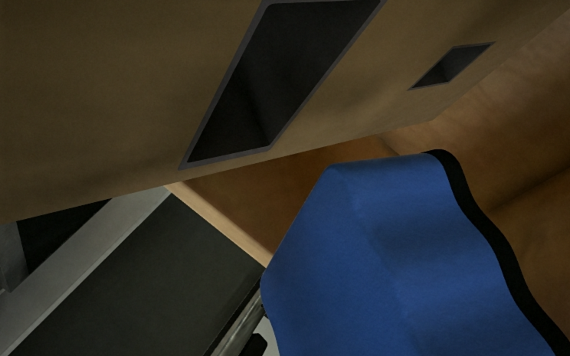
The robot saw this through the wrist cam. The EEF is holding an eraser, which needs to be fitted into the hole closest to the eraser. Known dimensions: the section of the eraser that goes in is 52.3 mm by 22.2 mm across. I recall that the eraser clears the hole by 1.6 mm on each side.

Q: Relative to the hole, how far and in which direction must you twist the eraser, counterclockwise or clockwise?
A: Twist it 4° clockwise.

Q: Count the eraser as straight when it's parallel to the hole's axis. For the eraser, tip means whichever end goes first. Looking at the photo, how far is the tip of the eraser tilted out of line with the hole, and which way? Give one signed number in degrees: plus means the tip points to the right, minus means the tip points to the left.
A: 3°

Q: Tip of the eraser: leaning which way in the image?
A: Right

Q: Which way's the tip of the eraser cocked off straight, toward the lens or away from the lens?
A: Away
